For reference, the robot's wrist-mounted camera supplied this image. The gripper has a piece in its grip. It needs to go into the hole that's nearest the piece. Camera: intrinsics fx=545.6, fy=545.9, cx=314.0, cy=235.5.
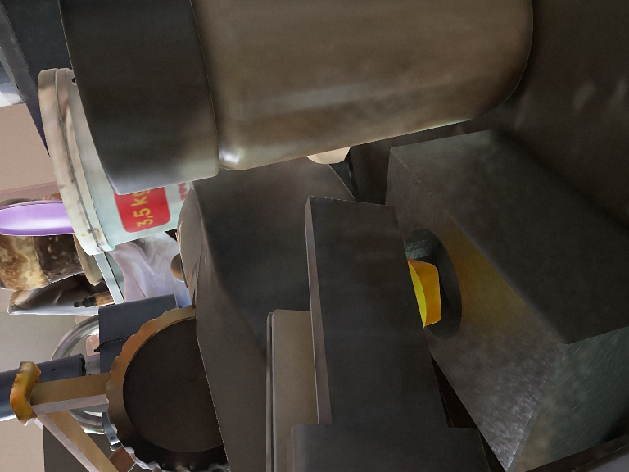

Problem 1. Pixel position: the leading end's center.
[421, 288]
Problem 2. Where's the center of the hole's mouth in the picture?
[430, 283]
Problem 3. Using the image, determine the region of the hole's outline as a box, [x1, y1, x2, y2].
[404, 226, 461, 339]
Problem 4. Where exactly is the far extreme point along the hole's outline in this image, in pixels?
[408, 288]
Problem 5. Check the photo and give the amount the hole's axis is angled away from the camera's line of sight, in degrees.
65°
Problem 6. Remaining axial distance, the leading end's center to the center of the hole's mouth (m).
0.0025 m
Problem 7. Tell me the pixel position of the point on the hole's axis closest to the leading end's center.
[421, 285]
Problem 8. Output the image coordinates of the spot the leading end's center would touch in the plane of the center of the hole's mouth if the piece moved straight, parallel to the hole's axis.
[430, 286]
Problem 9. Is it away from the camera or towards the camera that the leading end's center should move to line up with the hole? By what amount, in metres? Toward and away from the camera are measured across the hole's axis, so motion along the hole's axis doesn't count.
towards, 0.0004 m
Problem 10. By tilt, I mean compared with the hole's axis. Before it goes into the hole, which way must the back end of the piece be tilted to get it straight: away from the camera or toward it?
The back end must be tilted 11° away from the camera.
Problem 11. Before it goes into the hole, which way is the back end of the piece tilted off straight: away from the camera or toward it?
The back end is tilted 11° toward the camera.
